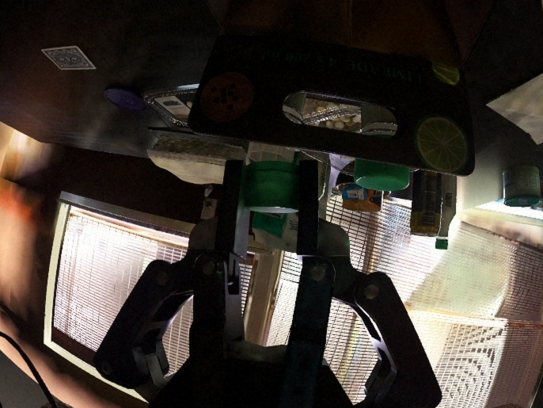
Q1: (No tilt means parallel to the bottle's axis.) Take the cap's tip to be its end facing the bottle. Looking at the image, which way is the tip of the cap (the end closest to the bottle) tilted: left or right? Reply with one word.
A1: left

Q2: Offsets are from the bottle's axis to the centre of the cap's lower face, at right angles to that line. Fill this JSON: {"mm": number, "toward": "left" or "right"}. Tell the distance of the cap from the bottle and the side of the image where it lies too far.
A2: {"mm": 3.0, "toward": "right"}
